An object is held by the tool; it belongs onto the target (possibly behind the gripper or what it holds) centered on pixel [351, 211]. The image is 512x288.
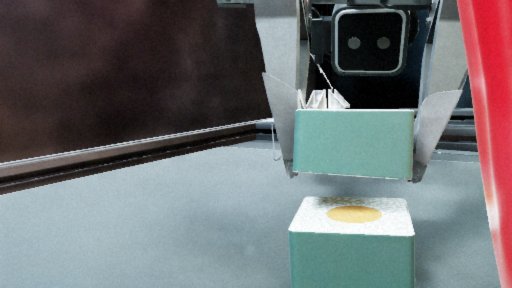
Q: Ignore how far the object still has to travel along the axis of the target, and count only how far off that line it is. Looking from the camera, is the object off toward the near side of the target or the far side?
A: Far side
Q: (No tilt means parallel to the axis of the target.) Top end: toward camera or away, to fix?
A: toward
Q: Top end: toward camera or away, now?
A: away
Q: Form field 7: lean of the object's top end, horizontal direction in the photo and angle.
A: Right, 5°
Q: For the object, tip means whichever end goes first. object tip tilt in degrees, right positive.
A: -5
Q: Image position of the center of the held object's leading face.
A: (351, 174)
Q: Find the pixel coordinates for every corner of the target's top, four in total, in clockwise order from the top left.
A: (304, 195), (406, 197), (416, 233), (286, 229)
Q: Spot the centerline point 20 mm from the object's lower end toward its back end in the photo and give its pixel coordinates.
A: (354, 118)
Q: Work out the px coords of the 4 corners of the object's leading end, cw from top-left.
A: (291, 172), (305, 169), (401, 176), (412, 180)
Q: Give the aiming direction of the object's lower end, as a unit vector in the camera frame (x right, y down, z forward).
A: [-0.06, 1.00, -0.02]
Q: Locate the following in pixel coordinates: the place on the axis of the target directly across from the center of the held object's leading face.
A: (350, 182)
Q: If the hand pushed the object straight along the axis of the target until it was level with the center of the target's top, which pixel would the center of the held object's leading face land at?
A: (351, 201)
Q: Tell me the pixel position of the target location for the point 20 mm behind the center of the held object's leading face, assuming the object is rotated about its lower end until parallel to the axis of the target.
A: (349, 118)
